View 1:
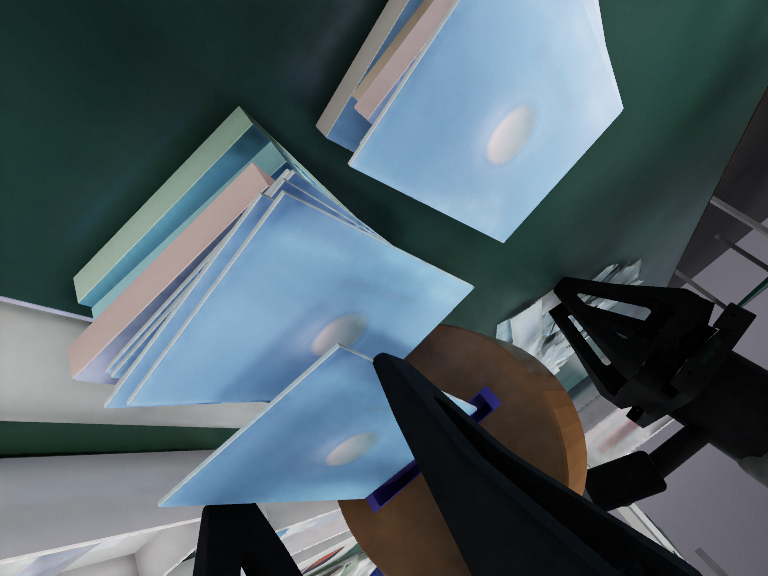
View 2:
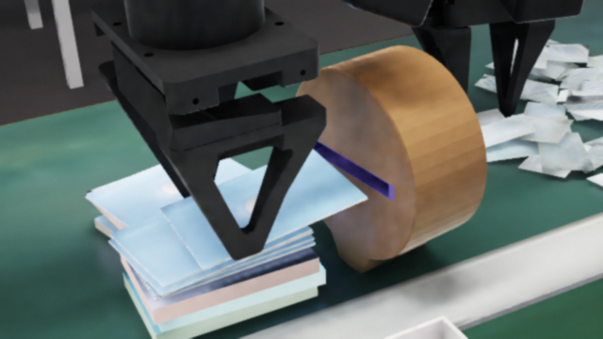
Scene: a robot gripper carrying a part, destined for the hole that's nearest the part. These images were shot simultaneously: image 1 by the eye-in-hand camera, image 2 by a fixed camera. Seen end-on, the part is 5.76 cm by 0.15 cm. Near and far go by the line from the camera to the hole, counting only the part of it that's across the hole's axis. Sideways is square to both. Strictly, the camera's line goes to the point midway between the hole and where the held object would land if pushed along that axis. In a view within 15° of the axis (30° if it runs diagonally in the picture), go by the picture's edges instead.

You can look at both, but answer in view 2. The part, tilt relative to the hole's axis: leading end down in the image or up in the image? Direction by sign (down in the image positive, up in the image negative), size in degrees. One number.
-1
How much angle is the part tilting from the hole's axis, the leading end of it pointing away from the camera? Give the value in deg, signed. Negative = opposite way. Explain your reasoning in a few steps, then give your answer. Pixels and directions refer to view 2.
If it were straight, the part would be seen about 59° from end-on
It's seen about 69° from end-on
Its back end leans 69 - 59 = 10° farther from the camera, so its leading end points closer to the camera
So: -10
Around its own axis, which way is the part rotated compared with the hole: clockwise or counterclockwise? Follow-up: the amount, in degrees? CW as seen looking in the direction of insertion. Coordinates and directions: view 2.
1° clockwise
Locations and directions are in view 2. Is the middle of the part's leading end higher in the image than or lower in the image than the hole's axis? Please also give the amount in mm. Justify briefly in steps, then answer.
Leading end at [338, 171], hole at [348, 166]
Gap along the axis ≈ 6.7 mm
Pushed straight in, it lands at [348, 167]
Its miss has a component of 1.4 px down in the image
Scale that way ≈ 1.97 px/mm
Offset = 1.4 / 1.97 = 0.7 mm
So: 0.7 mm lower
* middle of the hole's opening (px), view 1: [427, 452]
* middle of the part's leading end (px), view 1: [418, 453]
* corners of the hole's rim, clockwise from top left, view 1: [370, 490], [479, 393], [493, 409], [379, 507]
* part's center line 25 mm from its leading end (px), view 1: [385, 449]
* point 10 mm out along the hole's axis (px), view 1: [415, 455]
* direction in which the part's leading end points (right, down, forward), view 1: [0.51, 0.38, 0.77]
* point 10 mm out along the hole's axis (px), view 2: [332, 172]
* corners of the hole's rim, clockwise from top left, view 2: [311, 137], [388, 184], [388, 197], [311, 150]
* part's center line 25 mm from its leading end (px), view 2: [294, 190]
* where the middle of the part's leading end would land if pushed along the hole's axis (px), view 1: [426, 451]
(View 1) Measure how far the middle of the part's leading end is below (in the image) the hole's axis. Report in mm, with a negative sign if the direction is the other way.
-0.4
